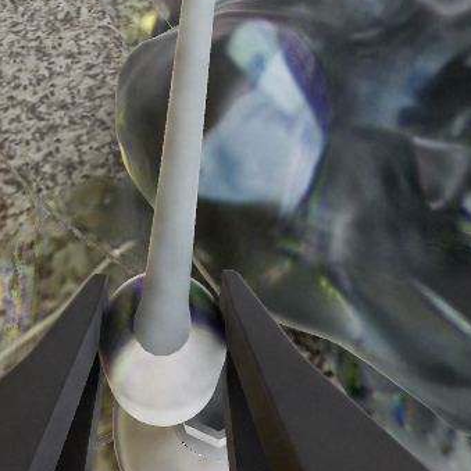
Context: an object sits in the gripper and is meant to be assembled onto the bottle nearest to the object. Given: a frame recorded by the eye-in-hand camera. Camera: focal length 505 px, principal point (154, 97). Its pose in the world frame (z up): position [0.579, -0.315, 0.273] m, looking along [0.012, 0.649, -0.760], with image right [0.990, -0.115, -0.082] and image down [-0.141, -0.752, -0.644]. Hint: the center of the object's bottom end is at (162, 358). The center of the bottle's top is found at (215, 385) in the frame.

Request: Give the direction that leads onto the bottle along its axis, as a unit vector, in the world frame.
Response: [0.00, 0.00, -1.00]

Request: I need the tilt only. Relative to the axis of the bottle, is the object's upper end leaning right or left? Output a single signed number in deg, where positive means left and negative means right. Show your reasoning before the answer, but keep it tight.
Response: Lower end at (162, 358)
50 mm back along its center line: (162, 267)
If it were straight, that would be at (138, 272)
The difference has a component of 23.7 px right
At about 6.88 px/mm, that's 23.7 / 6.88 = 3.4 mm
Its upper end leans asin(3.4 / 50) = 4° that way, so its lower end points left
=> -4

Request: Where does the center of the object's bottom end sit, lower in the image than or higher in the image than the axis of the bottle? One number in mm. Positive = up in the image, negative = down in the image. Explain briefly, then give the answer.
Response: Lower end at (162, 358), bottle at (215, 385)
Gap along the axis ≈ 4.9 mm
Pushed straight on, it lands at (164, 364)
Its miss has a component of 22.3 px up in the image
Scale that way ≈ 5.0 px/mm
Offset = 22.3 / 5.0 = 4.5 mm
=> 4.5

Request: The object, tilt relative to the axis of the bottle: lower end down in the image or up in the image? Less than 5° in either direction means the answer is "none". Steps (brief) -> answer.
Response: Lower end at (162, 358)
50 mm back along its center line: (162, 267)
If it were straight, that would be at (138, 272)
The difference has a component of 4.3 px up in the image
At about 6.8 px/mm, that's 4.3 / 6.8 = 0.6 mm
Its upper end leans asin(0.6 / 50) = 1° that way, so its lower end points down in the image
=> none

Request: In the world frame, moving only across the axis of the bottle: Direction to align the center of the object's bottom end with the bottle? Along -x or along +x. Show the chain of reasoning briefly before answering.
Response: Move right ≈ 11.2 mm, along [0.99, -0.12, 0.00]
Move down in the image ≈ 4.4 mm, along [-0.12, -0.99, 0.00]
x: 11.2 × 0.99 + 4.4 × -0.12 = 10.6 mm
=> +x

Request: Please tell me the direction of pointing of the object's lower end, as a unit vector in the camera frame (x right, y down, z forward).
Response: [0.01, 0.66, 0.75]

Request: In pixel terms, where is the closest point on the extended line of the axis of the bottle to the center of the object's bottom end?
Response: (215, 380)
